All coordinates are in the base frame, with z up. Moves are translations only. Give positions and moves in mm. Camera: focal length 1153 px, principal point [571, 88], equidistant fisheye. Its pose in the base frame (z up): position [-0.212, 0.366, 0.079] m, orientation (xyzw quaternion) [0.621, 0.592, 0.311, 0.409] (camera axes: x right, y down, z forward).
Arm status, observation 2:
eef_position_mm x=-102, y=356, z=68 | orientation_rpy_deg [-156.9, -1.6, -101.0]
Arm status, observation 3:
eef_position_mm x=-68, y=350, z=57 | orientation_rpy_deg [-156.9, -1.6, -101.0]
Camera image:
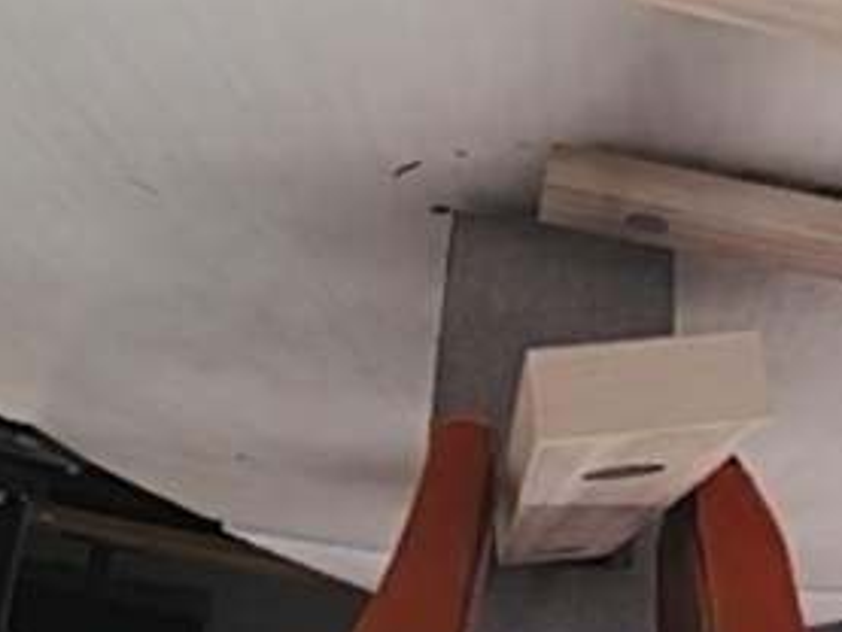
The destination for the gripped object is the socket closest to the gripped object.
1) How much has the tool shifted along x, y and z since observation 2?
x=34, y=-6, z=-11
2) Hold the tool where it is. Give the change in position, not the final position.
x=0, y=0, z=0
